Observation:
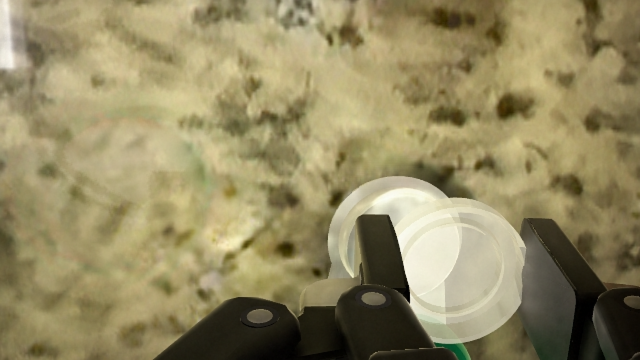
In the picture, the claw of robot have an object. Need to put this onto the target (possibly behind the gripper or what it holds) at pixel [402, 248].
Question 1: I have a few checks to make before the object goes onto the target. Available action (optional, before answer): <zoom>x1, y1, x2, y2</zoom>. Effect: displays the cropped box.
<zoom>270, 20, 610, 360</zoom>
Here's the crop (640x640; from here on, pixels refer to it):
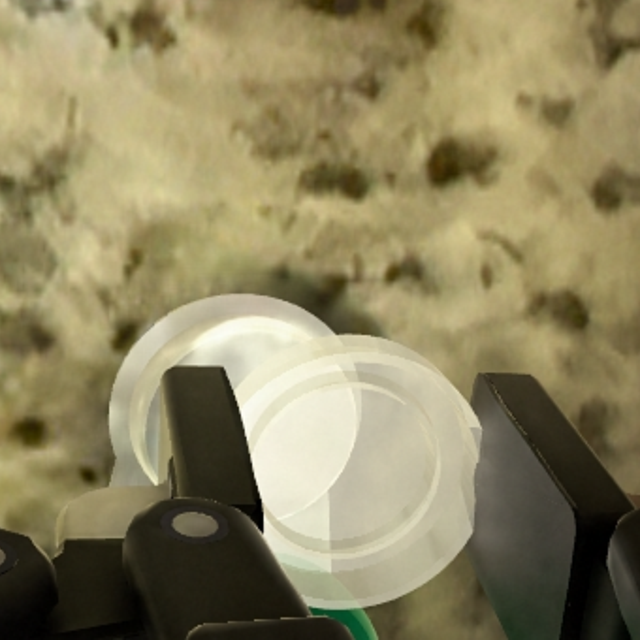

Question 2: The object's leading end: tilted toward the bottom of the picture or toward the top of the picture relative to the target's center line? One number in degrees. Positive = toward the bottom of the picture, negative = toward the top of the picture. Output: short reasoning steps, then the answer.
Leading end at [338, 457]
10 mm back along its center line: [354, 496]
If it were straight, that would be at [364, 483]
The difference has a component of 13.2 px toward the bottom of the picture
At about 8.62 px/mm, that's 13.2 / 8.62 = 1.5 mm
Its tail end leans asin(1.5 / 10) = 9° that way, so its leading end points toward the top of the picture
Final answer: -9

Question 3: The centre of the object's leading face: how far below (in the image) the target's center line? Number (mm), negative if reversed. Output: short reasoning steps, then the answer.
Leading end at [338, 457], target at [249, 429]
Gap along the axis ≈ 6.1 mm
Pushed straight on, it lands at [324, 443]
Its miss has a component of 16.5 px toward the bottom of the picture
Scale that way ≈ 7.95 px/mm
Offset = 16.5 / 7.95 = 2.1 mm
Final answer: 2.1

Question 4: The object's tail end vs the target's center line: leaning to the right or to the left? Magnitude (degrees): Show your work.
Leading end at [338, 457]
10 mm back along its center line: [354, 496]
If it were straight, that would be at [364, 483]
The difference has a component of 8.3 px to the left
At about 8.72 px/mm, that's 8.3 / 8.72 = 1.0 mm
Its tail end leans asin(1.0 / 10) = 6° that way, so its leading end points to the right
Final answer: 6° left

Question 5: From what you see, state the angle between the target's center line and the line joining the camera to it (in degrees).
20

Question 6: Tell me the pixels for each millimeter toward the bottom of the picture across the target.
8.0

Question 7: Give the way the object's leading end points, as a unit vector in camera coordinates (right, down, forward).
[-0.03, -0.33, 0.94]
